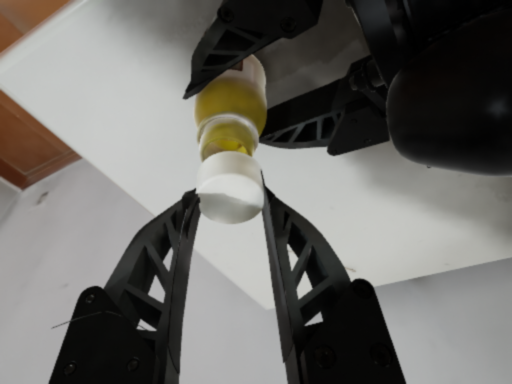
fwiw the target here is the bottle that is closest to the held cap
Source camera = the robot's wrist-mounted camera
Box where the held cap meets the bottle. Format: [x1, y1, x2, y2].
[170, 100, 310, 240]
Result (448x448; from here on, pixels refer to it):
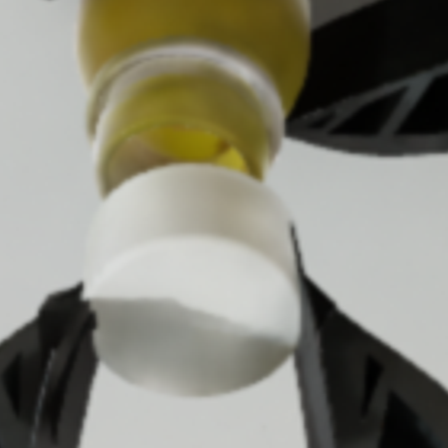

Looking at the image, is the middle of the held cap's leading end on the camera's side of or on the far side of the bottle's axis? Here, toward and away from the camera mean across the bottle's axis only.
Far side

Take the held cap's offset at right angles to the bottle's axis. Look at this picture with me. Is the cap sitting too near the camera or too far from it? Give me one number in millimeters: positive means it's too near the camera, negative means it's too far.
-2.7 mm

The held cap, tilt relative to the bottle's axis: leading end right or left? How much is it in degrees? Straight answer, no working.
3° left

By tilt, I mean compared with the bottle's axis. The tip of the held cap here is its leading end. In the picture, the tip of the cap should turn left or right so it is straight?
right
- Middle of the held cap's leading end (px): (194,248)
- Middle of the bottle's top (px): (183,190)
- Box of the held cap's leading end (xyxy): [88, 161, 299, 323]
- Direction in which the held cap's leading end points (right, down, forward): [-0.06, -0.68, 0.73]

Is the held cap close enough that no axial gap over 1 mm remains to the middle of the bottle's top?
No
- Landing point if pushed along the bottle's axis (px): (198,204)
